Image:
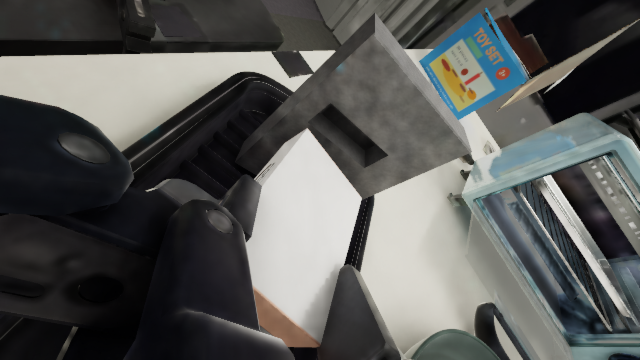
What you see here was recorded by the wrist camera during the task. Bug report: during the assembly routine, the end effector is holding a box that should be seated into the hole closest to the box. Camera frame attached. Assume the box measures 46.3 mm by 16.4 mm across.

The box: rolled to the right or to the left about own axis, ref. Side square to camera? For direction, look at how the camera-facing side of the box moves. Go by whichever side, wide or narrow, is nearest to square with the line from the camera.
right

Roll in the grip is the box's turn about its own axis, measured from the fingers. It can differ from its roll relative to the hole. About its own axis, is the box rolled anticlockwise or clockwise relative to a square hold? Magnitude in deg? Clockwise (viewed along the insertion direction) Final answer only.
clockwise, 6.3 degrees

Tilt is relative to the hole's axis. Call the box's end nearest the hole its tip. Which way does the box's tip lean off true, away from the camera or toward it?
Away

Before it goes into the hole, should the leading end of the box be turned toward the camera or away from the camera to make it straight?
toward

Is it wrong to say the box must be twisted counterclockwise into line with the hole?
No

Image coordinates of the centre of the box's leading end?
(324, 171)

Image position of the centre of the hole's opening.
(349, 139)

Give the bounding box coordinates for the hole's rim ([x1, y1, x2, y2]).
[307, 102, 388, 168]

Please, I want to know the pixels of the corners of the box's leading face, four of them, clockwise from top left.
(284, 143), (307, 127), (362, 198), (337, 207)

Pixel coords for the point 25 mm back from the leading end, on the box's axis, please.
(307, 202)

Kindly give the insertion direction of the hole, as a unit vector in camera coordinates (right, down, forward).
[0.13, -0.78, 0.62]

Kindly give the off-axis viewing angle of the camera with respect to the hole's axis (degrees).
42.1 degrees

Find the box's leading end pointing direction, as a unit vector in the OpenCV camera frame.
[0.30, -0.58, 0.76]

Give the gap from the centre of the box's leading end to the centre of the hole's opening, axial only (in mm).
25 mm

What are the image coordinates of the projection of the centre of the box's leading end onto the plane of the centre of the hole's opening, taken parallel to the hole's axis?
(329, 138)

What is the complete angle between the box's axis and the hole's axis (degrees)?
16.8 degrees
